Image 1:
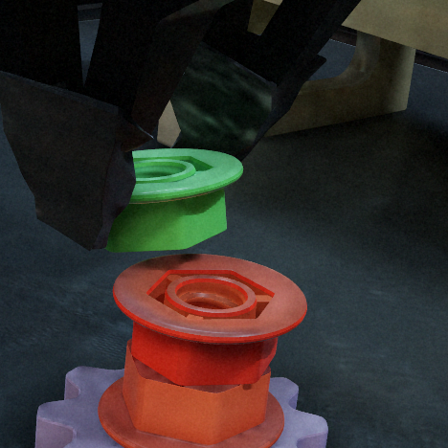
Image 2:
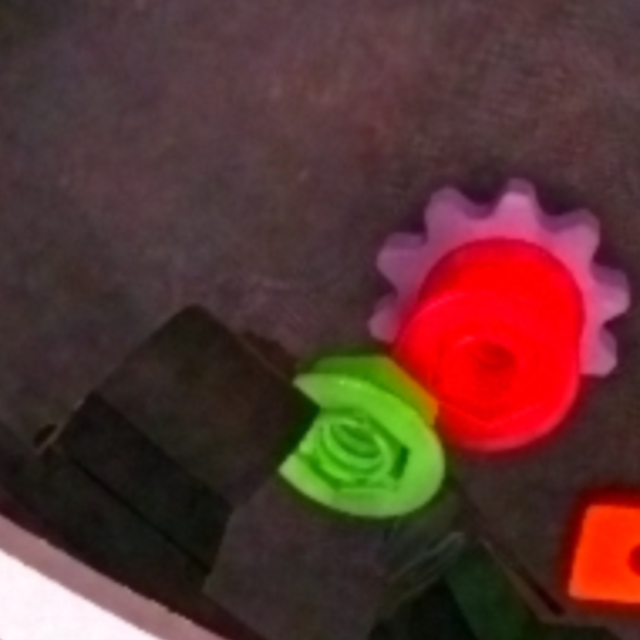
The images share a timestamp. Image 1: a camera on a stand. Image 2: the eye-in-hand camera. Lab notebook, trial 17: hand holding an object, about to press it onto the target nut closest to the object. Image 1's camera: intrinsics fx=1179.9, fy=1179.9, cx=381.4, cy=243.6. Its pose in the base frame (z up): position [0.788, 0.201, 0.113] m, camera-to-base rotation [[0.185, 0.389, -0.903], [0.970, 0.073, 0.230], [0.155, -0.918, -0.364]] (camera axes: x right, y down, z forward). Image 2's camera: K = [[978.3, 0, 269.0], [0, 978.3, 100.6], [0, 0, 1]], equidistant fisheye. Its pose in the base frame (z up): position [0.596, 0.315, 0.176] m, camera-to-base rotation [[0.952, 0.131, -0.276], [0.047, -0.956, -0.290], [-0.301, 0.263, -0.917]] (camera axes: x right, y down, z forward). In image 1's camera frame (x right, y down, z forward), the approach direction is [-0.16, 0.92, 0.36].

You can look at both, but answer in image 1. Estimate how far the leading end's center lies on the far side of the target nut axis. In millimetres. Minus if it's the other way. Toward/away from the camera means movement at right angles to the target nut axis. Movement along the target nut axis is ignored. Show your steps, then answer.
Image 1: leading end at (157, 232), target nut at (211, 290)
Image 2: leading end at (370, 406), target nut at (484, 374)
Let g be the gap along the axis, d the offset away from image 1's camera, and s the offset to the right in image 1
s ≈ -11.1 mm
In image 1 it looks 10.0 mm out along the axis: 0.91 g + 0.42 d + 0.01 s = 10.0
In image 2 it looks -19.1 mm across the axis (right is positive): -1.0 d + 0.04 s = -19.1
Solving: g = 2.5 mm, d = 18.7 mm
Final answer: 18.7

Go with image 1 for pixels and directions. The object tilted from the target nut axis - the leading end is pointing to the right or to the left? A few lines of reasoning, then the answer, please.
Leading end at (157, 232)
10 mm back along its center line: (152, 182)
If it were straight, that would be at (162, 183)
The difference has a component of 9.6 px to the left
At about 5.36 px/mm, that's 9.6 / 5.36 = 1.8 mm
Its back end leans asin(1.8 / 10) = 10° that way, so its leading end points to the right
Final answer: Right

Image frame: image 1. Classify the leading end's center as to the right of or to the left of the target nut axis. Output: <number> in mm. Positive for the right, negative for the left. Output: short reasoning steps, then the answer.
Leading end at (157, 232), target nut at (211, 290)
Gap along the axis ≈ 2.5 mm
Pushed straight on, it lands at (156, 244)
Its miss has a component of 60.0 px to the left
Scale that way ≈ 5.42 px/mm
Offset = 60.0 / 5.42 = 11.1 mm
Final answer: -11.1

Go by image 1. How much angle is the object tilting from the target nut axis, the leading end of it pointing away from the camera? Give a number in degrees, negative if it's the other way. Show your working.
If it were straight, the object would be seen about 68° from end-on
It's seen about 73° from end-on
Its back end leans 73 - 68 = 5° further from the camera, so its leading end points nearer to the camera
Final answer: -5
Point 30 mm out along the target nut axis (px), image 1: (230, 131)
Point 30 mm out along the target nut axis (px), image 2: (461, 472)
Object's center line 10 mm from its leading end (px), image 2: (352, 442)
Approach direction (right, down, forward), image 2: [0.30, -0.26, 0.92]
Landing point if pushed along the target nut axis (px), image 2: (373, 399)

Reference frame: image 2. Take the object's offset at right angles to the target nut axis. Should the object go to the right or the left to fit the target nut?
It should go to the right.
